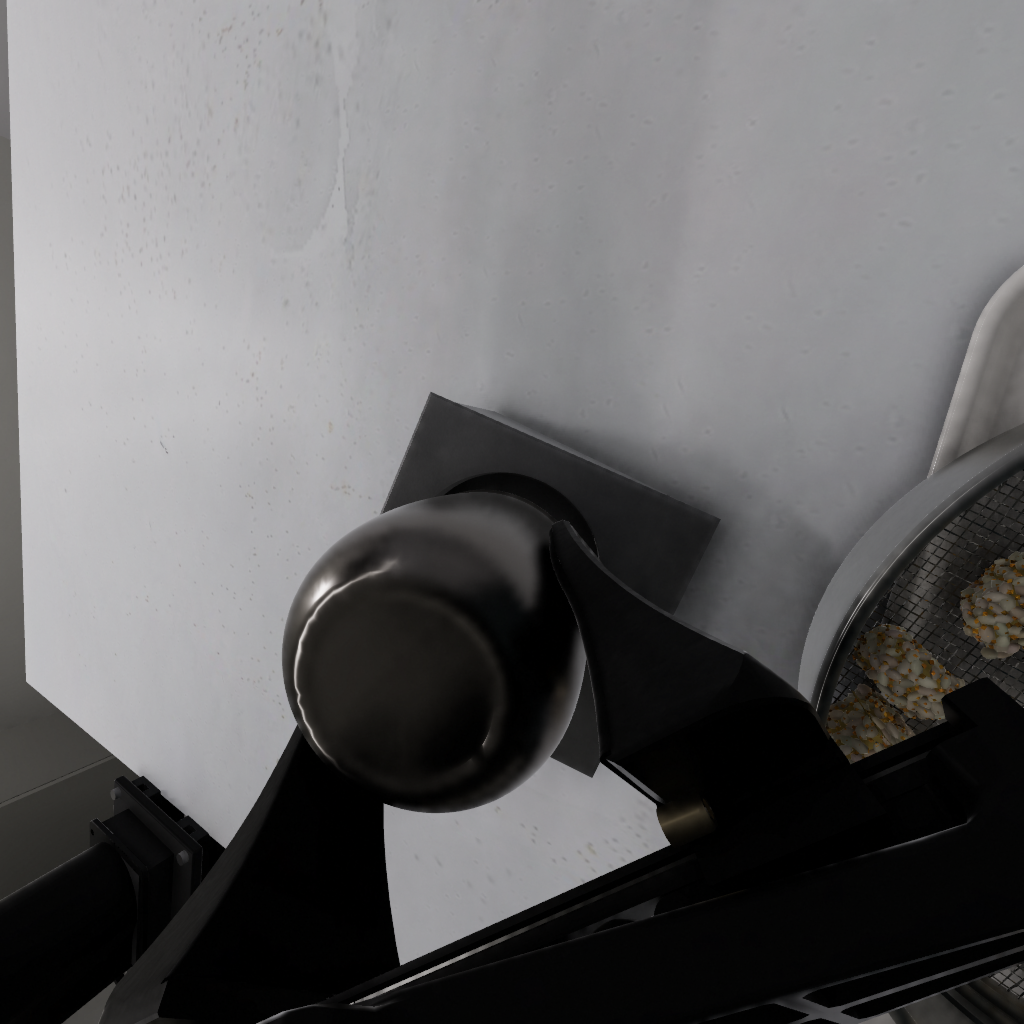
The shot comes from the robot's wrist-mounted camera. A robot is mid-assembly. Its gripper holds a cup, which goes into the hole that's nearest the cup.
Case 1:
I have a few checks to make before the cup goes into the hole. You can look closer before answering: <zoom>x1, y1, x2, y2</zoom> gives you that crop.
<zoom>350, 380, 760, 790</zoom>
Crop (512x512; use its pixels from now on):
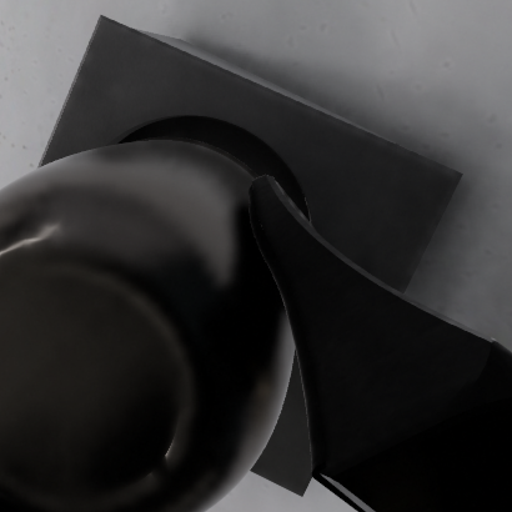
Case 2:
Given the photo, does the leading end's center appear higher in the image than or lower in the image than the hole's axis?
Lower
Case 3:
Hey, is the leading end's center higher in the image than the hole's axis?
No
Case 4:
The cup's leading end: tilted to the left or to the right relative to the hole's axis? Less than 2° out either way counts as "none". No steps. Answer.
Right
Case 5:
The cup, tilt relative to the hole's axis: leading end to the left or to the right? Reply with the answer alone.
Right
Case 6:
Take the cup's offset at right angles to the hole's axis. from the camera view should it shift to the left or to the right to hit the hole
to the right
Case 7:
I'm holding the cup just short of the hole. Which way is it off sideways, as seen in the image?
Left.
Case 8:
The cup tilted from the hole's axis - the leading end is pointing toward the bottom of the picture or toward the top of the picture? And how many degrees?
5° up
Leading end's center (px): (171, 258)
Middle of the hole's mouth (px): (186, 240)
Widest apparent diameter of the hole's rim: 250 px
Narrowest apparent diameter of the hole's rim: 243 px
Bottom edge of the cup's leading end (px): (174, 372)
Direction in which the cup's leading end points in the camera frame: [0.19, -0.15, 0.97]
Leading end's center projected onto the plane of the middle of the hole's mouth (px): (174, 253)
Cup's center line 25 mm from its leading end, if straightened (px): (154, 280)
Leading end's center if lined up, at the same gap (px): (183, 244)
